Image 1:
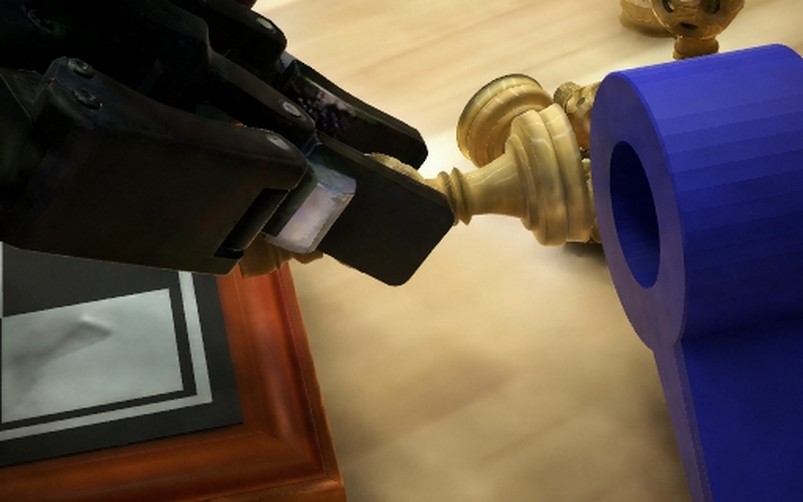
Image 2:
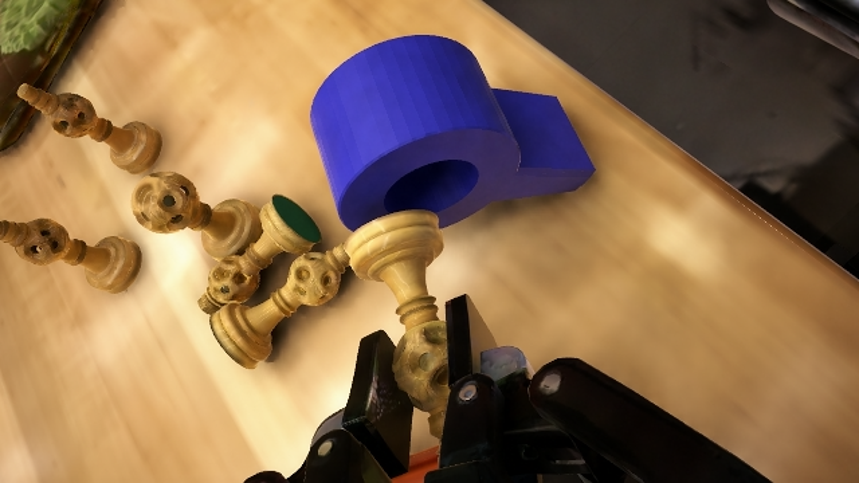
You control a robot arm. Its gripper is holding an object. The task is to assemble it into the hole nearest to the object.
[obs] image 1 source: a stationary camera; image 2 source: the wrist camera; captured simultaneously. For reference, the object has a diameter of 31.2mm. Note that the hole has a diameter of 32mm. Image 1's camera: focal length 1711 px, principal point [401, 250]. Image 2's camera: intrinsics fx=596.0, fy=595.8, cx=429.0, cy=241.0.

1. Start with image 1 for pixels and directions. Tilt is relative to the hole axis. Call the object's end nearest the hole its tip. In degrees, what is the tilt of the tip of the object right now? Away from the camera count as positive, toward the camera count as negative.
-3°

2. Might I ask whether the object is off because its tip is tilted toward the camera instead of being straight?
Yes

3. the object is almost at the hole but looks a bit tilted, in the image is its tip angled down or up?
its tip is angled up.

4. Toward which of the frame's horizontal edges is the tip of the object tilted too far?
Toward the top edge

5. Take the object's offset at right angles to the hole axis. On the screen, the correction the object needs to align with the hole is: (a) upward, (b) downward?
(b) downward

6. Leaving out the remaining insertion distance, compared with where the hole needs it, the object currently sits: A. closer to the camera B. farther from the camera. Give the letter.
B

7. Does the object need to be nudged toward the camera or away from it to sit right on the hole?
Toward it
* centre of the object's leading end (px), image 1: [569, 172]
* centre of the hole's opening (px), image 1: [633, 214]
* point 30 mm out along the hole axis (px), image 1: [498, 240]
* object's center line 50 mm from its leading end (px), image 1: [348, 223]
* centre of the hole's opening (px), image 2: [431, 190]
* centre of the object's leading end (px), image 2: [391, 234]
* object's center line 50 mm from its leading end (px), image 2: [443, 386]
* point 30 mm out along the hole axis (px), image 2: [463, 272]
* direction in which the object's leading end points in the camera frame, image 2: [-0.32, -0.88, 0.35]
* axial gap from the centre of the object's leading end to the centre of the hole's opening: 0.0088 m
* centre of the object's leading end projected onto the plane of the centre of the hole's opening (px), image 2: [383, 211]
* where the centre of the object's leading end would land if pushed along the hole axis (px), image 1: [608, 165]
